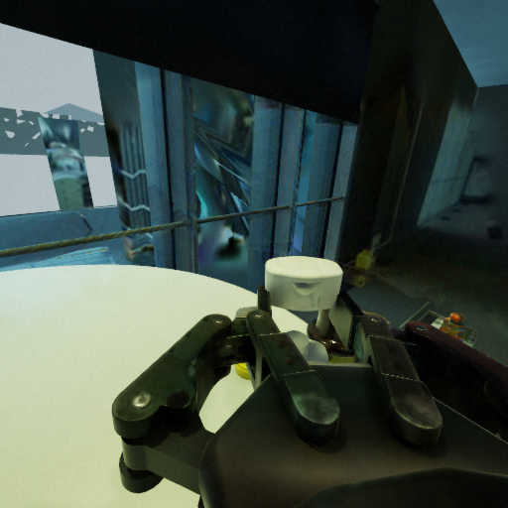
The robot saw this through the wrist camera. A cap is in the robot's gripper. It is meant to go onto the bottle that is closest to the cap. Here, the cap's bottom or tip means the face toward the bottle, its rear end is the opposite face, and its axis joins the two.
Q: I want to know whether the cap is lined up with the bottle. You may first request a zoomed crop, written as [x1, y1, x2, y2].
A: [230, 250, 350, 370]
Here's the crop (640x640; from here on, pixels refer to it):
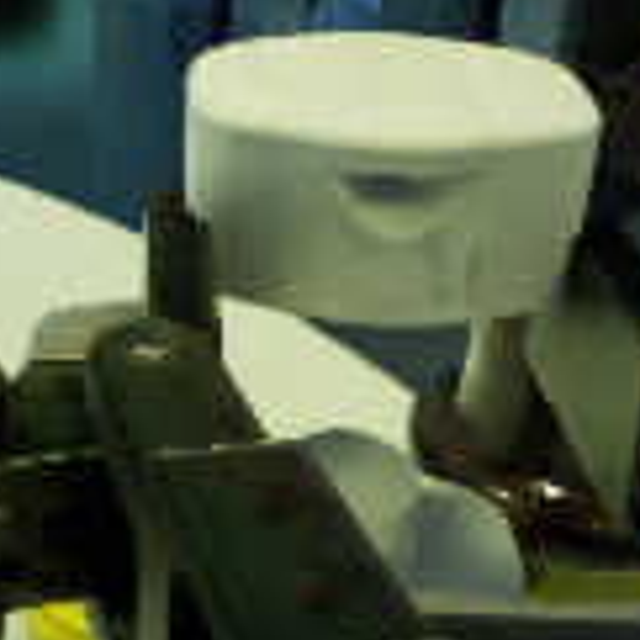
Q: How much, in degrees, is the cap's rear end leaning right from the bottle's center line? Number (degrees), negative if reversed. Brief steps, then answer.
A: Bottom at [372, 254]
20 mm back along its center line: [387, 106]
If it were straight, that would be at [387, 103]
The difference has a component of 0.8 px right
At about 8.76 px/mm, that's 0.8 / 8.76 = 0.1 mm
Its rear end leans asin(0.1 / 20) = 0° that way
Answer: 0
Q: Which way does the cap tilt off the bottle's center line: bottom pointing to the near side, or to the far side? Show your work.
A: If it were straight, the cap would be seen about 61° from end-on
It's seen about 59° from end-on
Its rear end leans 61 - 59 = 2° to the near side, so its bottom points to the far side
Answer: Far side
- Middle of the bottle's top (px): [349, 472]
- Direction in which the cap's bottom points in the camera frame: [-0.02, 0.92, 0.38]
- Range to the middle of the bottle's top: 18.7 cm
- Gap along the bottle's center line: 32.0 mm
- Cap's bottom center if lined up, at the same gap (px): [372, 256]
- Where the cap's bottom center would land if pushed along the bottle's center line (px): [349, 469]
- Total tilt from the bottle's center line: 2°
